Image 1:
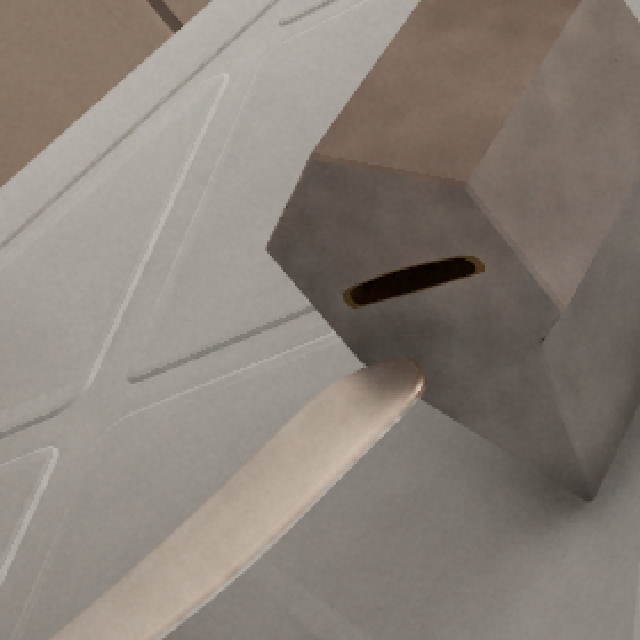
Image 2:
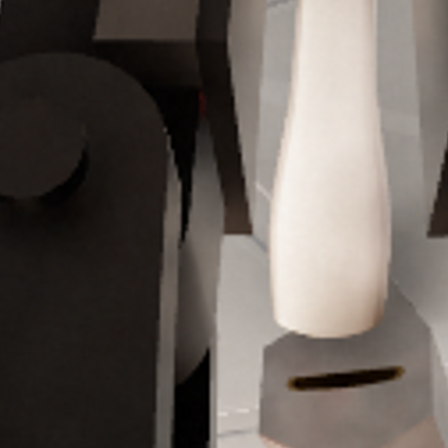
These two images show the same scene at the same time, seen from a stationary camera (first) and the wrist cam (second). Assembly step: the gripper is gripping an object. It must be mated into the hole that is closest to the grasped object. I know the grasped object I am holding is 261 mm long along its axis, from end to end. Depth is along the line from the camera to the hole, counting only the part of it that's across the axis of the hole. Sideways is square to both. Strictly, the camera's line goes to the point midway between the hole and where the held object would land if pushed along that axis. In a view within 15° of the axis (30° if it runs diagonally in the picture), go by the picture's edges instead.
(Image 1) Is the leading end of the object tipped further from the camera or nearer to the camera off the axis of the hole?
nearer
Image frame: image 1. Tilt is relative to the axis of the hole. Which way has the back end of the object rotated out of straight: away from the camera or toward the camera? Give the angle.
Away from the camera, 8°
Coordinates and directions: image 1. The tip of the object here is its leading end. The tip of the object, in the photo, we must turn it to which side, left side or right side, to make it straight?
left
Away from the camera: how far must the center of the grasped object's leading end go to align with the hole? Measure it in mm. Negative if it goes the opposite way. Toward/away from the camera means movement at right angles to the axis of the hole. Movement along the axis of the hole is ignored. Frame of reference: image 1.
-1.4
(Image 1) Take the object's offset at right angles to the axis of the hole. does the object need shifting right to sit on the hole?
no
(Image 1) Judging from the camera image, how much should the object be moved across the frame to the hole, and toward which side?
3.9 mm toward the left
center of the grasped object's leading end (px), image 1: (405, 361)
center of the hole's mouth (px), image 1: (409, 280)
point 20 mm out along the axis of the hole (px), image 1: (318, 425)
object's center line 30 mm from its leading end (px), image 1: (183, 566)
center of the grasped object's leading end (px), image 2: (329, 334)
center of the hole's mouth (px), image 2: (344, 380)
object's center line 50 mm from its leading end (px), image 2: (325, 152)
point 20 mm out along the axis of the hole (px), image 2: (311, 311)
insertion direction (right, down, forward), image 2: [0.18, 0.65, 0.74]
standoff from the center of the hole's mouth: 7.7 mm
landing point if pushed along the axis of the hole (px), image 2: (340, 359)
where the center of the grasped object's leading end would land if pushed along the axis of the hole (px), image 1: (438, 307)
